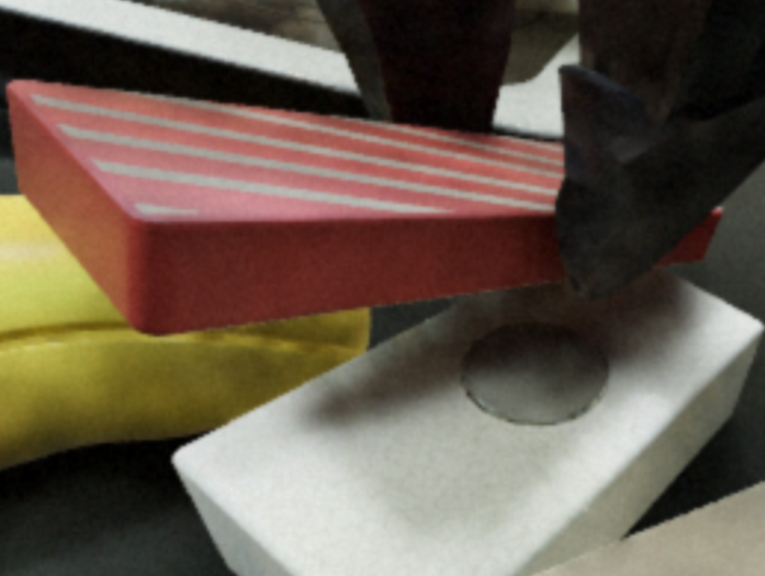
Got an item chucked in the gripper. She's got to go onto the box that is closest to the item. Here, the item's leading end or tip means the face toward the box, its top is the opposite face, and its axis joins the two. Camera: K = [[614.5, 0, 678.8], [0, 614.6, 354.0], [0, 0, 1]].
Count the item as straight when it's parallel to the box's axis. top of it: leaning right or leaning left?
right
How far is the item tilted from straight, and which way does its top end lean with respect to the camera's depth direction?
10 degrees, top end away from the camera
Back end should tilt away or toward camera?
toward
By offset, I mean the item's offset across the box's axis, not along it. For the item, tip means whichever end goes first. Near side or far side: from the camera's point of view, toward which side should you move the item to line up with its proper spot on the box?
Near side
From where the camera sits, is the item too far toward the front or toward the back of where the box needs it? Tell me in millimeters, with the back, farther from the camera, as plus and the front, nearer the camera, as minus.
+10.3 mm
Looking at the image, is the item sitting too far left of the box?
Yes
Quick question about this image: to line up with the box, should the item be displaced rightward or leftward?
It should be displaced rightward.
